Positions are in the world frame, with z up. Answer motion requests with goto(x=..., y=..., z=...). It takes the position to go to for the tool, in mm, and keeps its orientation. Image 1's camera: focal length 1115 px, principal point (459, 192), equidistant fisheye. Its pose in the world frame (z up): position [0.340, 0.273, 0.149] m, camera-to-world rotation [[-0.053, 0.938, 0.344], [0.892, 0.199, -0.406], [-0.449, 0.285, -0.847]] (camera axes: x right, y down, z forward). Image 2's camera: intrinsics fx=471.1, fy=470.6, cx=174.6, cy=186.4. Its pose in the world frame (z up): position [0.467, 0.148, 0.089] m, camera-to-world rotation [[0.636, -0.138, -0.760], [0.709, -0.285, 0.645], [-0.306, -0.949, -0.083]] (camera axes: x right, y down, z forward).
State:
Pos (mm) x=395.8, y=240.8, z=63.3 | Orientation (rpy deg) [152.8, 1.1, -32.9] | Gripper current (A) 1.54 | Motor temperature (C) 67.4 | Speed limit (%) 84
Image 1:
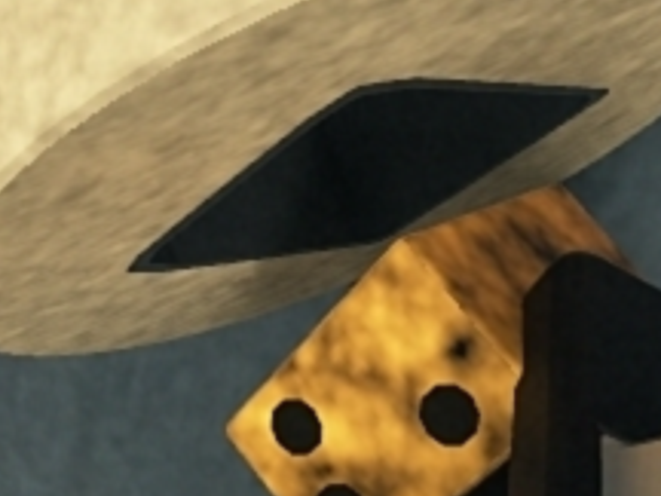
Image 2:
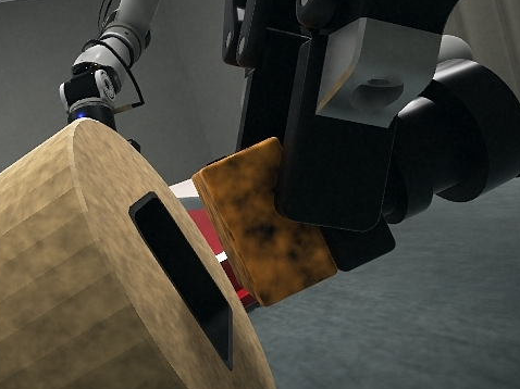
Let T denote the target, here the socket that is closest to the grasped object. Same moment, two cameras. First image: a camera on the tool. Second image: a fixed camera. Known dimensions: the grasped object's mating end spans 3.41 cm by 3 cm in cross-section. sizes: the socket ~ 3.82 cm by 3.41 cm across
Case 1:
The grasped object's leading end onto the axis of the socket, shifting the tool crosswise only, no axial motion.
goto(x=395.7, y=242.0, z=60.8)
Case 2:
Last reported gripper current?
1.54 A
